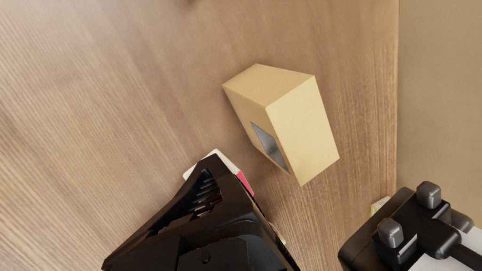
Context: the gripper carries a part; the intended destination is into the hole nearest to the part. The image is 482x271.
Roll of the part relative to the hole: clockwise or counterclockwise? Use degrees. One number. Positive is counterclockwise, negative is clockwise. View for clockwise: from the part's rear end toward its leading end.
-12
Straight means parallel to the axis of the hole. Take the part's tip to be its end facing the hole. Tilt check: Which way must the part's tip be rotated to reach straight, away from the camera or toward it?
The tip must be rotated 5° toward the camera.
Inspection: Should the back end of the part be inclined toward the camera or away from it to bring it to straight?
The back end should be inclined 5° away from the camera.
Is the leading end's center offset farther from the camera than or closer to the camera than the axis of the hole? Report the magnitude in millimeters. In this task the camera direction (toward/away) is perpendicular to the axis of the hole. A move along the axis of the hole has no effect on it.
Unclear from this view: probably between 11 mm closer and 3 mm farther. I'd look again from closer, or from another side.
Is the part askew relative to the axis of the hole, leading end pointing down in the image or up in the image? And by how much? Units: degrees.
5° up
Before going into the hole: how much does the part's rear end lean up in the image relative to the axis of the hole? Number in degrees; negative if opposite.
-5
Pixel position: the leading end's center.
(235, 171)
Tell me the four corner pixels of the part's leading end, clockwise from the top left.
(216, 147), (241, 170), (255, 194), (231, 171)
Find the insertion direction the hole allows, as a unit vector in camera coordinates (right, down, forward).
[0.82, -0.55, 0.15]
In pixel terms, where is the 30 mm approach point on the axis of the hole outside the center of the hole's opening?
(234, 171)
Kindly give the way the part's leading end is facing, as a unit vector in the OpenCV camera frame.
[0.76, -0.61, 0.24]
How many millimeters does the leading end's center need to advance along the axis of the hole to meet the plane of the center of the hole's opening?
30 mm
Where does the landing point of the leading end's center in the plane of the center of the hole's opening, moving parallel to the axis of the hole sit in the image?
(269, 147)
